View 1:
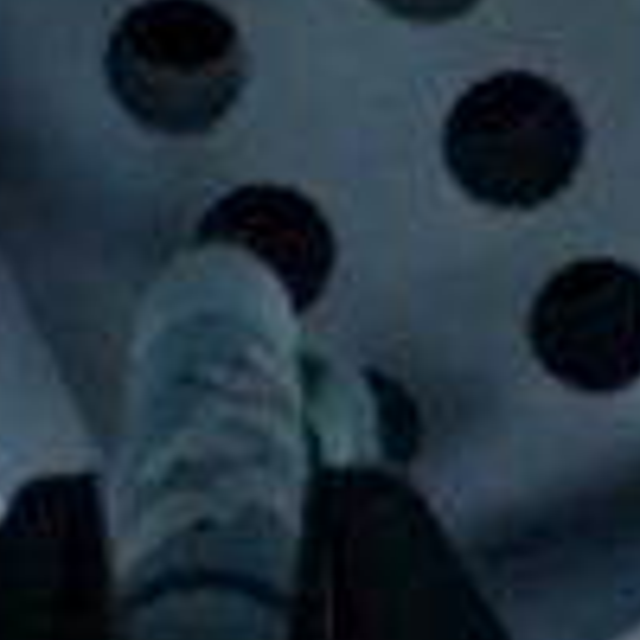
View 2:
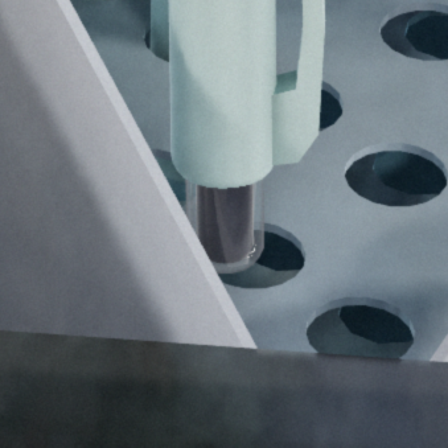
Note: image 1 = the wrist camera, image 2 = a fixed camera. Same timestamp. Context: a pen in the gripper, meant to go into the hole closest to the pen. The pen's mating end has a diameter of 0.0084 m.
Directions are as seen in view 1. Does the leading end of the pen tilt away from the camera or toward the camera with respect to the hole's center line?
away

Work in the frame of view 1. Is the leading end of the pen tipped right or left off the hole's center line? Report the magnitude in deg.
left, 1 degree

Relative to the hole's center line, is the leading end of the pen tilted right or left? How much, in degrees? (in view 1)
left, 1 degree

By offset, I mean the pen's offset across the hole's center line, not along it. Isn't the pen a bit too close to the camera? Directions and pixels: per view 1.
No

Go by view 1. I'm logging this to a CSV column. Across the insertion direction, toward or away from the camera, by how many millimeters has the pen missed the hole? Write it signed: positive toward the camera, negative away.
-2.3

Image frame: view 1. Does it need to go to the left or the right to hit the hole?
right
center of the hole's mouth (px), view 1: [264, 252]
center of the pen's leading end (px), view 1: [217, 287]
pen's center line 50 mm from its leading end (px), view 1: [211, 454]
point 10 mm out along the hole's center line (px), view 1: [264, 294]
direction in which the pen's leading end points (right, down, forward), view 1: [0.01, 0.00, 1.00]
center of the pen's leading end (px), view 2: [225, 258]
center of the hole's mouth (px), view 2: [252, 255]
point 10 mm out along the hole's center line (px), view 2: [254, 184]
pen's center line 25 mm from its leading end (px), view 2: [222, 58]
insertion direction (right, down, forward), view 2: [-0.03, 0.80, 0.60]
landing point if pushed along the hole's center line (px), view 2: [225, 274]
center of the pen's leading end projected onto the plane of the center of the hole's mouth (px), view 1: [218, 278]
